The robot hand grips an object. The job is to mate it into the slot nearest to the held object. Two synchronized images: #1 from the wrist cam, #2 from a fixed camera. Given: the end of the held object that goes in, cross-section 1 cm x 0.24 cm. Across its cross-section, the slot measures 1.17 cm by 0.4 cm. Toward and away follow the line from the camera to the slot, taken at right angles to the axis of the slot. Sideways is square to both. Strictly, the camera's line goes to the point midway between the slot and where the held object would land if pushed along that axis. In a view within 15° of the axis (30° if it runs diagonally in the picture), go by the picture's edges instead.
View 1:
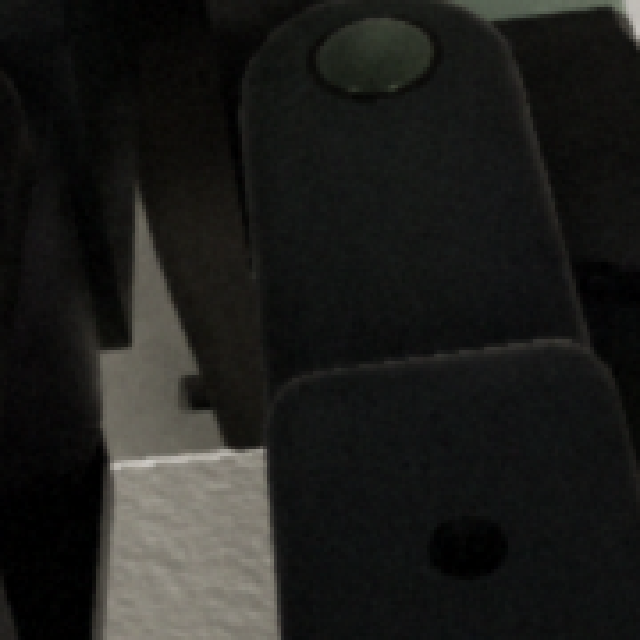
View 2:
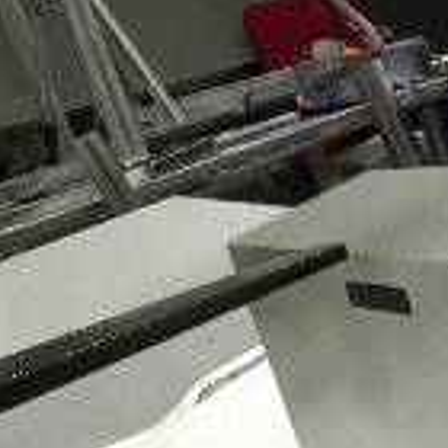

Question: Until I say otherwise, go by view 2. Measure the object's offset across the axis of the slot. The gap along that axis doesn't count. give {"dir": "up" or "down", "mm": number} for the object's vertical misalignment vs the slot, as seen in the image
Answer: {"dir": "up", "mm": 8}
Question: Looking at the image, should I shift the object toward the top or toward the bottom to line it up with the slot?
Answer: Shift it toward the bottom of the image.
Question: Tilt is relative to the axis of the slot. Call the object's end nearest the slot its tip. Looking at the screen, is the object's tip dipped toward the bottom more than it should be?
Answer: Yes
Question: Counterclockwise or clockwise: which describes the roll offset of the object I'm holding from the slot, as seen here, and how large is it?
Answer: Counterclockwise, 7°.
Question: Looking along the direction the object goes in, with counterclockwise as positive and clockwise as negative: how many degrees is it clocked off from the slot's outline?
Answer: 7°
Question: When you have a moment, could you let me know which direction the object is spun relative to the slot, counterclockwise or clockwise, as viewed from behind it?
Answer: Counterclockwise
